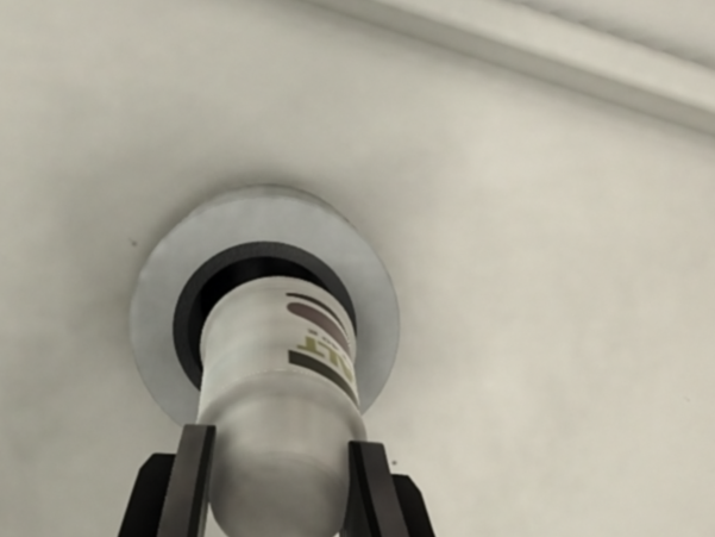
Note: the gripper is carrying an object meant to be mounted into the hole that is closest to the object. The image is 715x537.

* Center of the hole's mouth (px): [264, 332]
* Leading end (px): [278, 347]
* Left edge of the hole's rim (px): [187, 332]
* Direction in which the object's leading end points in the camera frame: [0.00, -0.41, 0.91]
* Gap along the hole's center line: 7.4 mm
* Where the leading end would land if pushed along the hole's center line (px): [277, 339]
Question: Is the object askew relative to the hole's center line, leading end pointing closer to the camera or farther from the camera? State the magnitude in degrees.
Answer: 10 degrees closer
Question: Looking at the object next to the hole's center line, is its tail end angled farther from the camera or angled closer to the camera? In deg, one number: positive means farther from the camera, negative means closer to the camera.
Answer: 10
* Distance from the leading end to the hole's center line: 4.7 mm
